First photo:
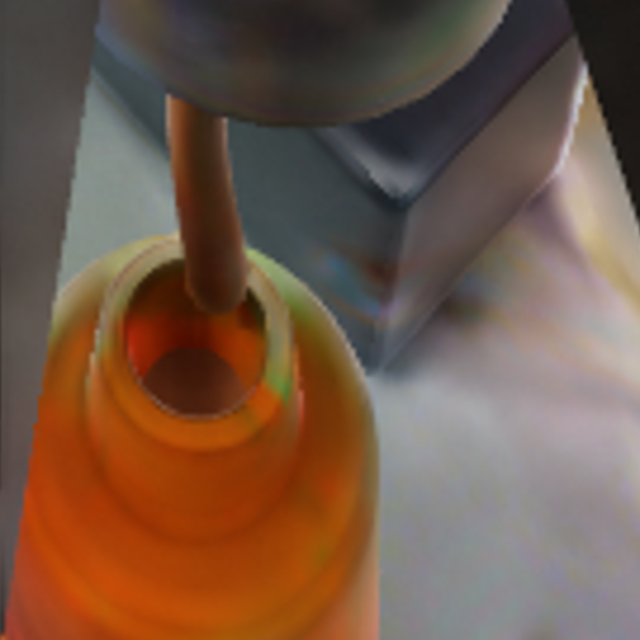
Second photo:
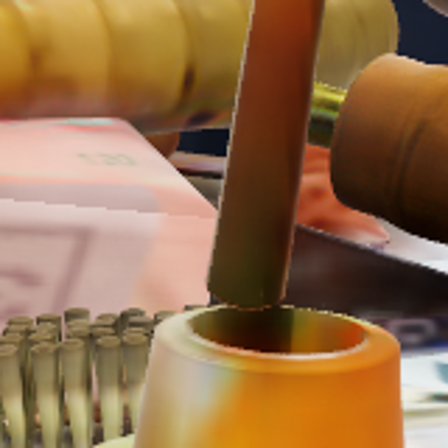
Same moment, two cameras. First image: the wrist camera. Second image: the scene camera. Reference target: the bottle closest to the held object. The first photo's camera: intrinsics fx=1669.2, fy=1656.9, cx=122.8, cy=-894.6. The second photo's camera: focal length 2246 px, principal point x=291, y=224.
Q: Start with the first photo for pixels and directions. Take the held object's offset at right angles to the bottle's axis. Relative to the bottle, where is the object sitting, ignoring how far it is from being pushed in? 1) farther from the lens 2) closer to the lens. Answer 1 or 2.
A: 1
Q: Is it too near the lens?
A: No
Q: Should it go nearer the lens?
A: Yes
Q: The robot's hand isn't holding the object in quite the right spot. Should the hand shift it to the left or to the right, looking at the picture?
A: It should shift it to the left.
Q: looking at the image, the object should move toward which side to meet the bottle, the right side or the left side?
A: the left side
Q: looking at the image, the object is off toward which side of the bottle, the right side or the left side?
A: the right side
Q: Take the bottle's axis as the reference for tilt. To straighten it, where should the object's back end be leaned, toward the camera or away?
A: It should be leaned away from the camera.
